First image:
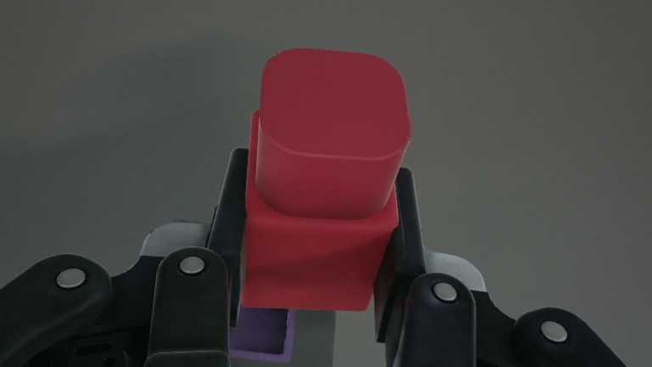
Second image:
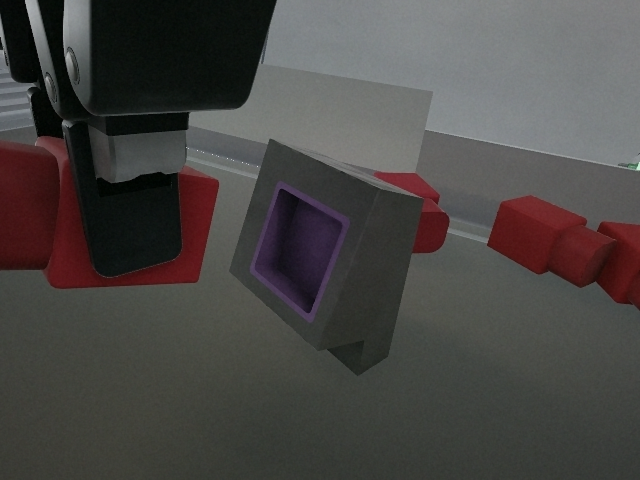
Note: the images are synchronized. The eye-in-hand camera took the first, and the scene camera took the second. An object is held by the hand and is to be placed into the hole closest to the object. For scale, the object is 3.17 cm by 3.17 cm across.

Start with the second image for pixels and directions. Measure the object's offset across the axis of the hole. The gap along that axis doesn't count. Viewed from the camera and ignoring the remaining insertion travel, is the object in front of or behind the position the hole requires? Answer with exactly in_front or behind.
behind

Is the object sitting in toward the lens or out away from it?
out

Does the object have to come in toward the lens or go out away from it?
in

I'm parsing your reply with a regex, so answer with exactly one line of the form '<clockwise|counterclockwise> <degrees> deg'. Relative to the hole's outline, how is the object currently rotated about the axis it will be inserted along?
counterclockwise 5.5 deg

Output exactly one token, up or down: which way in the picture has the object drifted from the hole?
up

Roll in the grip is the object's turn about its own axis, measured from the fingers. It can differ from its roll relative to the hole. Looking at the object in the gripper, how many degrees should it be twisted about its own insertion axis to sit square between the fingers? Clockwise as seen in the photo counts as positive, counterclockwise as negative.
4.6°
